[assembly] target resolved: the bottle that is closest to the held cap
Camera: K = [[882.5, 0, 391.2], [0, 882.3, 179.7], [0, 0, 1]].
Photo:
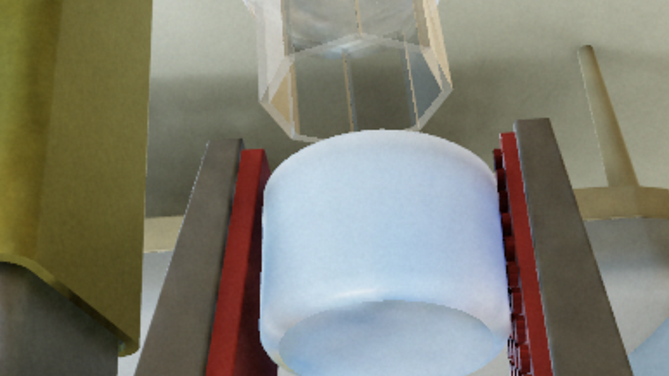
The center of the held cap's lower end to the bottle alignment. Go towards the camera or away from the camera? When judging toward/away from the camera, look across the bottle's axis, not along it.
towards
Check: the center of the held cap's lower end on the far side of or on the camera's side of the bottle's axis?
far side
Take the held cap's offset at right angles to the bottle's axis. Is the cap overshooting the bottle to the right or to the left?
right
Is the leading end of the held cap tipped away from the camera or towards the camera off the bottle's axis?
away
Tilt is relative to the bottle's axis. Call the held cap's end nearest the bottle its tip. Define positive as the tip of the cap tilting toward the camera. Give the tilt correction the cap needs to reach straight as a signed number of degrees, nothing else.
4
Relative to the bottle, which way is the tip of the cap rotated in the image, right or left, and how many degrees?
Right, 4 degrees
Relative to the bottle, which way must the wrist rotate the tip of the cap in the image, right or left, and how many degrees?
Left, 4 degrees
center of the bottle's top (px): (357, 96)
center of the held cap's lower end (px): (381, 196)
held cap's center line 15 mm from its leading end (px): (384, 294)
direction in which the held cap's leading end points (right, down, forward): [-0.04, -0.82, 0.57]
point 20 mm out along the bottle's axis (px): (371, 224)
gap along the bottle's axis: 12.5 mm
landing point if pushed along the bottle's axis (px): (372, 122)
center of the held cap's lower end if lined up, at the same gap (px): (365, 173)
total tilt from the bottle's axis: 6°
